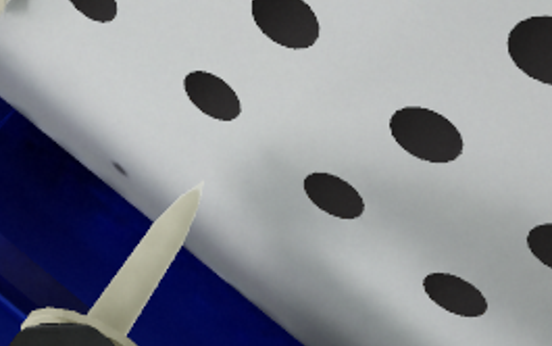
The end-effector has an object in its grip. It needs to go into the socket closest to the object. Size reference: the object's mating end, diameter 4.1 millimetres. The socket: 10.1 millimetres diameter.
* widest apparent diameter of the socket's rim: 66 px
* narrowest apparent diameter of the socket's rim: 38 px
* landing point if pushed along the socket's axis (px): (248, 120)
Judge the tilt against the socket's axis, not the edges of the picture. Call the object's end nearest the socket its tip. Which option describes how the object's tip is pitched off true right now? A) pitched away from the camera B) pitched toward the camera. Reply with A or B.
A
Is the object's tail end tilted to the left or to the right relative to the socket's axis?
right
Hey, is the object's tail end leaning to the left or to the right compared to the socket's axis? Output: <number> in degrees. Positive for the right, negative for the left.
2.1
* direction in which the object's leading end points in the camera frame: [0.52, -0.71, 0.48]
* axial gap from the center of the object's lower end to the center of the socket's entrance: 13.2 mm
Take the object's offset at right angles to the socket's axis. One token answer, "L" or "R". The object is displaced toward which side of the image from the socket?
R
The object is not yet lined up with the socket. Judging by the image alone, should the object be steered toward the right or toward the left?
Toward the left
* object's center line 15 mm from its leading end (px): (154, 254)
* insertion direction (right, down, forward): [0.56, -0.70, 0.45]
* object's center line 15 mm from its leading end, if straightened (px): (150, 253)
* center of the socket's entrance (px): (212, 96)
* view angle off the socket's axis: 55.3°
